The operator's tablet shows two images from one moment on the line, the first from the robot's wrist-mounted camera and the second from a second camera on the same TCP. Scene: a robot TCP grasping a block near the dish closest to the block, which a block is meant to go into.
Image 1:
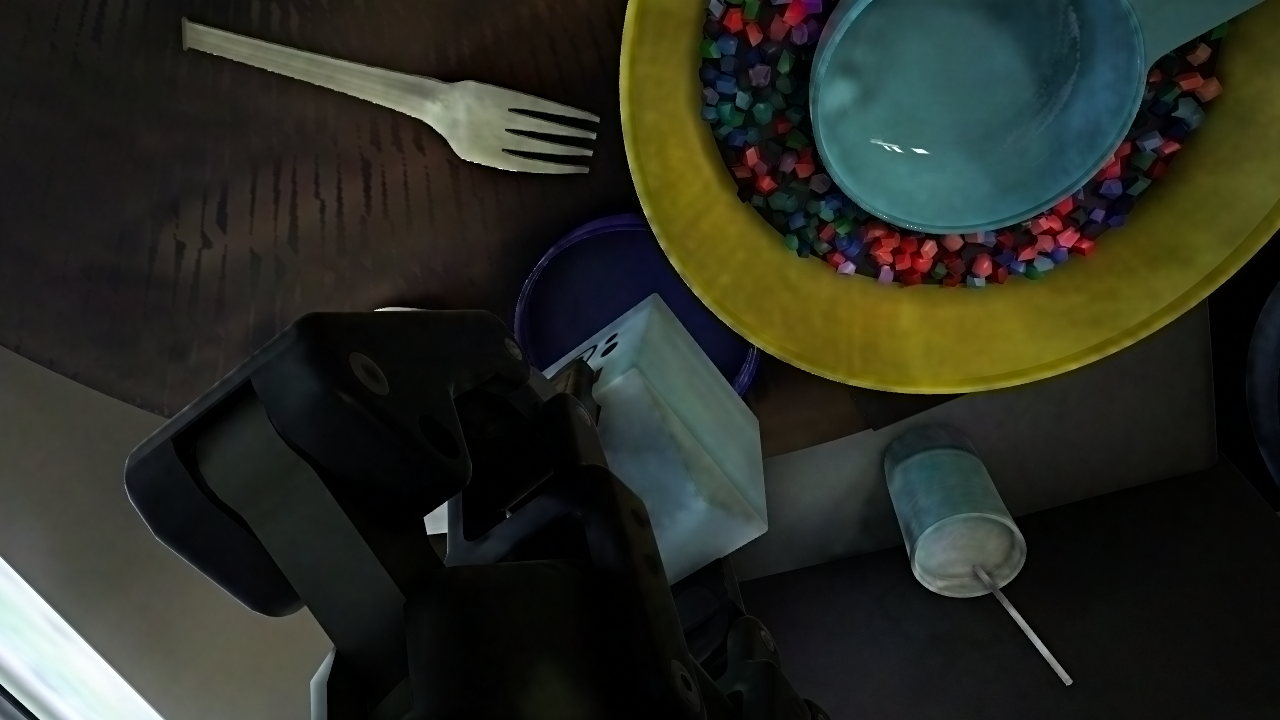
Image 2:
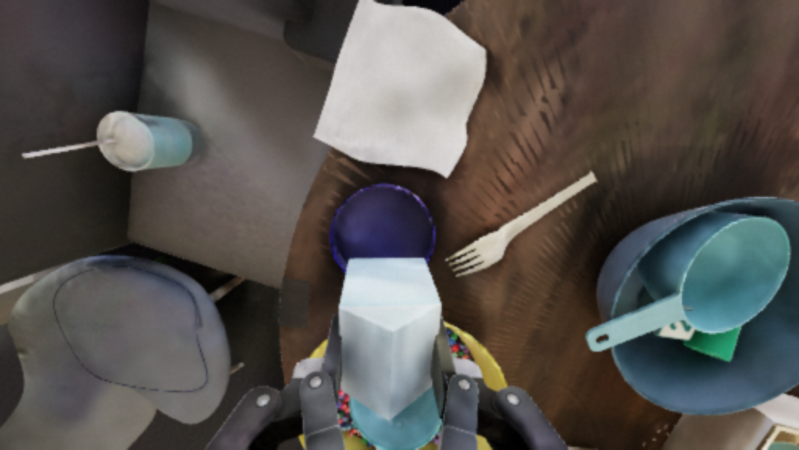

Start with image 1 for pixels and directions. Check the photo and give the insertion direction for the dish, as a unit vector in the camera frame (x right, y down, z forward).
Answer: [0.11, -0.48, 0.87]
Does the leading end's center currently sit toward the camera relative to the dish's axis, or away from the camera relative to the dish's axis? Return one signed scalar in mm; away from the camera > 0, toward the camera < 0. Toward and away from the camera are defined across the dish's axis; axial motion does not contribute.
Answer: -17.4
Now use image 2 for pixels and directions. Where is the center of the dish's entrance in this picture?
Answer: [382, 238]
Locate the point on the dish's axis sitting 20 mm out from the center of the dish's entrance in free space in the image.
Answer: [380, 245]
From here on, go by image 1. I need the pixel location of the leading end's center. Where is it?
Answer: [637, 404]
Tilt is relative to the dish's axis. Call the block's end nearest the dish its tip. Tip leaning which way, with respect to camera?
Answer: Away from the camera.
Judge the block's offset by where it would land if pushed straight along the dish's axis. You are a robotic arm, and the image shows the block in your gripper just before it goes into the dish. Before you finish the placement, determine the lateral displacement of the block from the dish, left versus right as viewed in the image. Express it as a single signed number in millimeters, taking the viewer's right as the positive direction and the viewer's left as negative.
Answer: +5.1 mm
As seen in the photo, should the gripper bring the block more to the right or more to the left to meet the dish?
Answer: It should bring it more to the left.
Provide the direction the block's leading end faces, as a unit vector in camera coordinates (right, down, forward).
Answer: [0.10, -0.35, 0.93]
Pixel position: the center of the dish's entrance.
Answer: [635, 341]
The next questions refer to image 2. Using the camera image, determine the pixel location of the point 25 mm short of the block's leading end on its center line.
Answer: [388, 315]
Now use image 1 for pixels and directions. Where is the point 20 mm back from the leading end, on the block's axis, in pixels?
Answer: [629, 435]
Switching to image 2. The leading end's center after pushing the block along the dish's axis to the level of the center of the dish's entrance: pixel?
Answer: [390, 257]
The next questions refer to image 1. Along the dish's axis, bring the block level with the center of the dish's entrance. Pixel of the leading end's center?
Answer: [658, 303]
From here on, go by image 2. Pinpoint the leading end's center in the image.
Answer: [385, 292]
